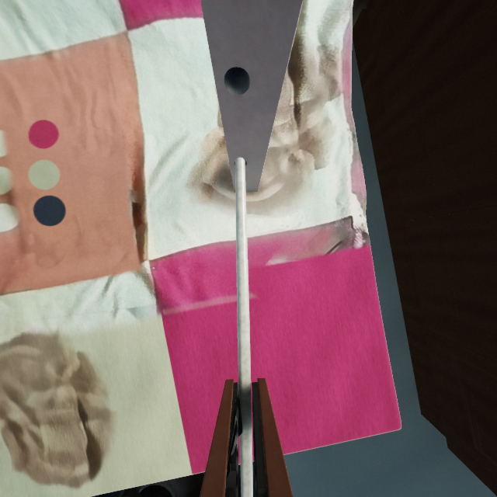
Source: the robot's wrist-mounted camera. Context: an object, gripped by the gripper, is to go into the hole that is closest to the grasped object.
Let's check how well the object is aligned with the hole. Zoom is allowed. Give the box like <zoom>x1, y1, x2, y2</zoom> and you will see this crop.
<zoom>120, 0, 350, 230</zoom>
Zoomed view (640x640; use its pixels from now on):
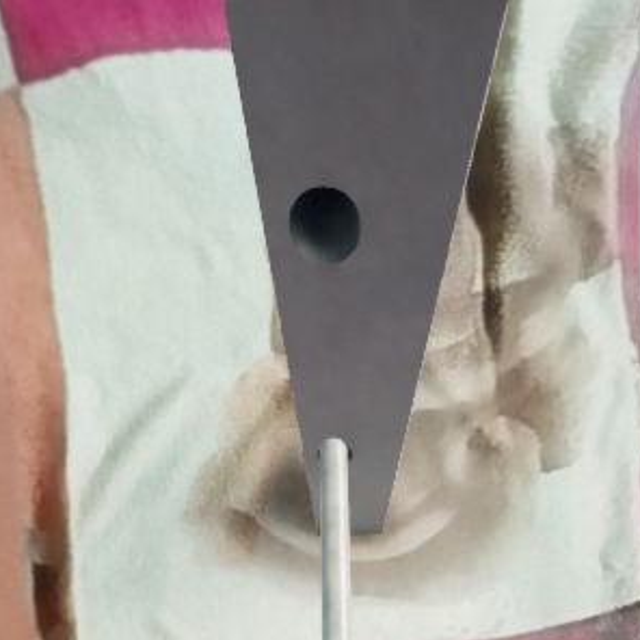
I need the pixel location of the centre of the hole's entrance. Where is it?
[325, 228]
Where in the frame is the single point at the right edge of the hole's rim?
[361, 228]
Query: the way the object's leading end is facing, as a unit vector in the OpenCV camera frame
[-0.02, -1.00, -0.08]
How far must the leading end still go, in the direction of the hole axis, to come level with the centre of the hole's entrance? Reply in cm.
2.62 cm
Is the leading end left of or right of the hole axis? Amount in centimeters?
right, 0.01 cm
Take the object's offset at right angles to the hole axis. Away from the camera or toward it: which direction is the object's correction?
Toward the camera.
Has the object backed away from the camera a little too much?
Yes
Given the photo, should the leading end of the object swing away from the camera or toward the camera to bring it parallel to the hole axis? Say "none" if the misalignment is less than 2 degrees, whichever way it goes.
away
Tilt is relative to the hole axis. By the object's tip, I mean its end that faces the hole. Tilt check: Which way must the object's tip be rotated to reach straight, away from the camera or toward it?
The tip must be rotated 5° away from the camera.
